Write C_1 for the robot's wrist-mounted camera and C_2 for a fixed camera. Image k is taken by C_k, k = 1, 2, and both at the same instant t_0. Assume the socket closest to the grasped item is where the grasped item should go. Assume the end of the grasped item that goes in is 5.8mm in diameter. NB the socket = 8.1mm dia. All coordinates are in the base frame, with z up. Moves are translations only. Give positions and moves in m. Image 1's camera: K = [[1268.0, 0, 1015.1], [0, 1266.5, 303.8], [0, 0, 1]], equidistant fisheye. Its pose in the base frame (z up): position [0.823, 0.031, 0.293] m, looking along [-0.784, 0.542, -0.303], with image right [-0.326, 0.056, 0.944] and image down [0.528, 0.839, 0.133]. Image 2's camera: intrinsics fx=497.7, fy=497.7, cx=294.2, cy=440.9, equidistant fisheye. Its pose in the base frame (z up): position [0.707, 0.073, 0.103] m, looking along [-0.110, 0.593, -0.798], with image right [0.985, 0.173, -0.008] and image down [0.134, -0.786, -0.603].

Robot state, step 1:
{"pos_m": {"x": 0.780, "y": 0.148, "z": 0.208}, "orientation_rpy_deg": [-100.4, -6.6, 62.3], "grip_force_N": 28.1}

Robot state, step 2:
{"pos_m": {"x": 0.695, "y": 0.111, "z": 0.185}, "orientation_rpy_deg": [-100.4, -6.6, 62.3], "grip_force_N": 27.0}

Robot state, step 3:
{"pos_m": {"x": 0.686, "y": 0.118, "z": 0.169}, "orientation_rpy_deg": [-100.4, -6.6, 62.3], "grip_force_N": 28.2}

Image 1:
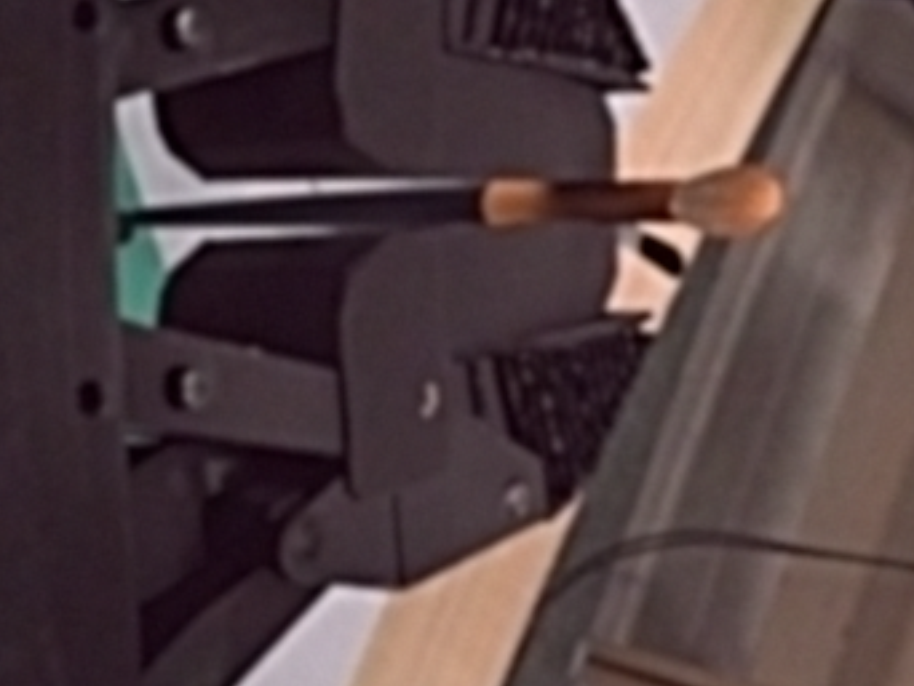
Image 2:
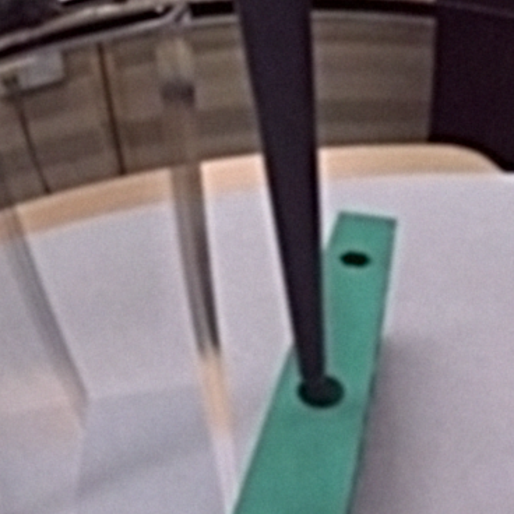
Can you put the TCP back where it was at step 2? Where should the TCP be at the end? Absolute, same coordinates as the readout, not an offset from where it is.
{"x": 0.695, "y": 0.111, "z": 0.185}
